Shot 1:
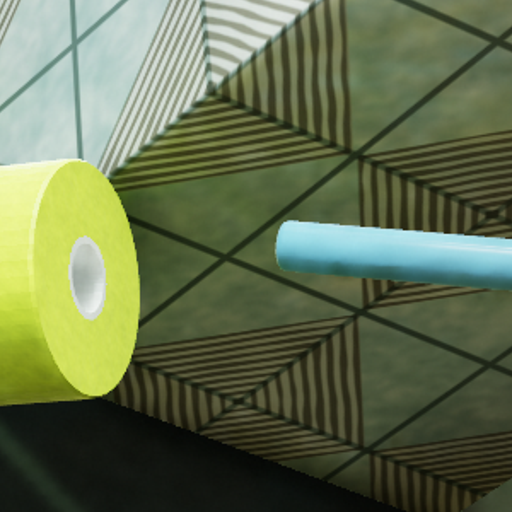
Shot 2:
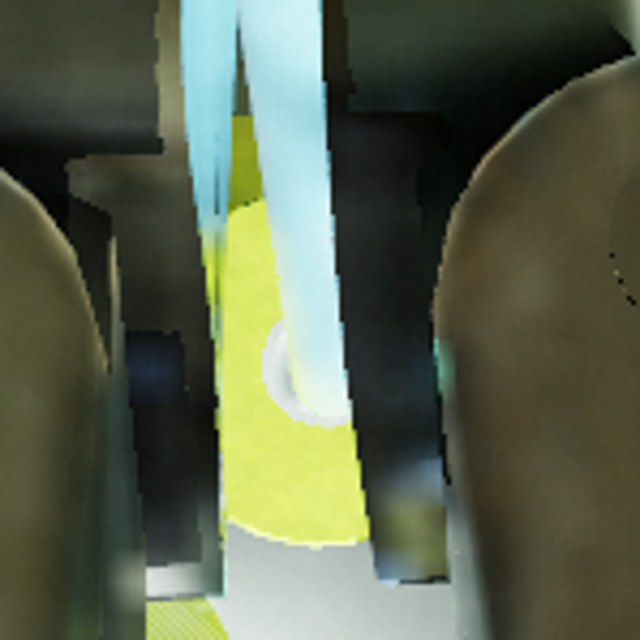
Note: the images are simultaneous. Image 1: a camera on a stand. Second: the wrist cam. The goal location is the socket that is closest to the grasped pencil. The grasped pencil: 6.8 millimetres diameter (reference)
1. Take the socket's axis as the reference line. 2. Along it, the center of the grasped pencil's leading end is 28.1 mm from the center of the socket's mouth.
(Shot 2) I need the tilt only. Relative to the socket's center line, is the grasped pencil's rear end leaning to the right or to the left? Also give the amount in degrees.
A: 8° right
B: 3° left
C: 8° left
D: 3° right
C
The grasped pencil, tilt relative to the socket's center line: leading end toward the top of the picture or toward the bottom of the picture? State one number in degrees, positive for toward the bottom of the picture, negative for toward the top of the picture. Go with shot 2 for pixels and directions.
11
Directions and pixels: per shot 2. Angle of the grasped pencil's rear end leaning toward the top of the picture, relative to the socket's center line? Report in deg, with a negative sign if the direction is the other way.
11
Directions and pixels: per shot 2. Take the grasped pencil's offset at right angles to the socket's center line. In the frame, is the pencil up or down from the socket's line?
It's down from the line in the frame.
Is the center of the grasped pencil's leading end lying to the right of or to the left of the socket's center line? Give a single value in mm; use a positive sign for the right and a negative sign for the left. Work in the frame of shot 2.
-2.4
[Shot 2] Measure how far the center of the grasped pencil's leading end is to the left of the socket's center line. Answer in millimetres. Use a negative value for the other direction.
2.4
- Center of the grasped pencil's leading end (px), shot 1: (279, 245)
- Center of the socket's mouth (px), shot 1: (87, 277)
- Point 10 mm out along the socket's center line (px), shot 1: (153, 271)
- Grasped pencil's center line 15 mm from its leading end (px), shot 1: (389, 254)
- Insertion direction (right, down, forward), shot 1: [-0.88, 0.10, 0.46]
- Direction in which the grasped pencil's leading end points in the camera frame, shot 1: [-0.94, -0.07, 0.32]
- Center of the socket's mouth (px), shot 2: (324, 363)
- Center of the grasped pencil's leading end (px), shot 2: (334, 378)
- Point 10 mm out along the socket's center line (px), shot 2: (337, 361)
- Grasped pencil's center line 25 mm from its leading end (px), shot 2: (329, 307)
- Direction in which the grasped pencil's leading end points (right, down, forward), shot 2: [0.00, 0.34, 0.94]
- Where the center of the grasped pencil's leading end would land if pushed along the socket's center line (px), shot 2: (298, 382)
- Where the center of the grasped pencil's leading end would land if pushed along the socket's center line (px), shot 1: (93, 262)
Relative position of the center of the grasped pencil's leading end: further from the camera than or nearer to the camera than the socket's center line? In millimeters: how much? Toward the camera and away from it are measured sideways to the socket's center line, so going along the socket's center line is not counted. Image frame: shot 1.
2.1 mm further
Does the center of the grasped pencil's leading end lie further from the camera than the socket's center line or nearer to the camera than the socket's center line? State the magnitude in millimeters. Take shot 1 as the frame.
2.1 mm further
